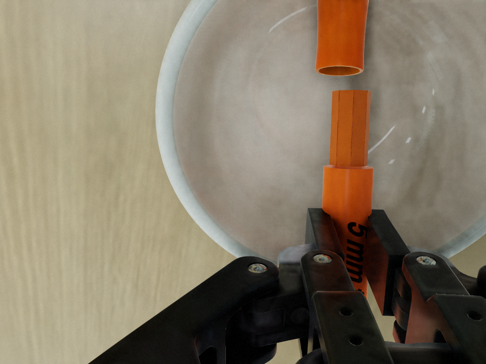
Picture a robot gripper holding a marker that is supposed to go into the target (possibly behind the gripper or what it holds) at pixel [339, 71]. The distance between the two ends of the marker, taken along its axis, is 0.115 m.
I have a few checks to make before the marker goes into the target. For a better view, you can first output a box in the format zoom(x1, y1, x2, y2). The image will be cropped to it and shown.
zoom(260, 10, 430, 180)
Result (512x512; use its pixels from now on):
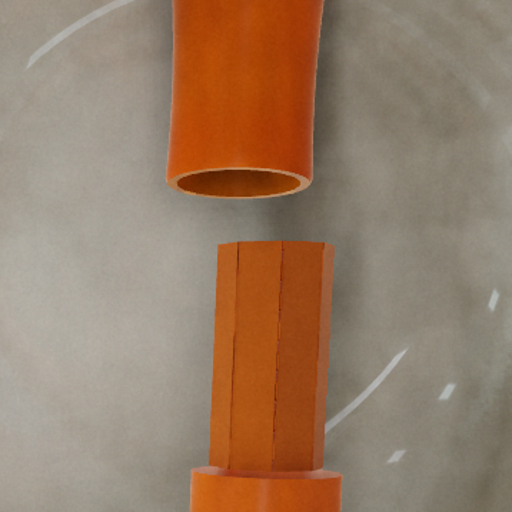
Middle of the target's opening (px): (238, 183)
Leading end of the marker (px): (275, 245)
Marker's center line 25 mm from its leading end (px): (266, 455)
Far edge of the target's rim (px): (238, 197)
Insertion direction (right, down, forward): [0.05, -1.00, -0.03]
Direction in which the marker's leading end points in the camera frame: [0.02, -0.99, -0.13]
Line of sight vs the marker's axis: 86°
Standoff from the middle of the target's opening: 8 mm
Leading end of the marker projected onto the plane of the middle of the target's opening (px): (279, 173)
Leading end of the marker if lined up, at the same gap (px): (234, 252)
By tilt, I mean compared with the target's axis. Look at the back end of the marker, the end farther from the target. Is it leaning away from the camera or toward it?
Away
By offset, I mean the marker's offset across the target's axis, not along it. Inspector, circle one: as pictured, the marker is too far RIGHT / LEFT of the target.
Right
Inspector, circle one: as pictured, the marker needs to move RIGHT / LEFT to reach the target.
Left
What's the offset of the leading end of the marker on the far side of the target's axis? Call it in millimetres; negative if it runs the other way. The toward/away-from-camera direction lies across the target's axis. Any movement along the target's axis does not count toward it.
-5
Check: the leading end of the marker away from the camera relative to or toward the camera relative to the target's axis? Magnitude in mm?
Toward, 5 mm
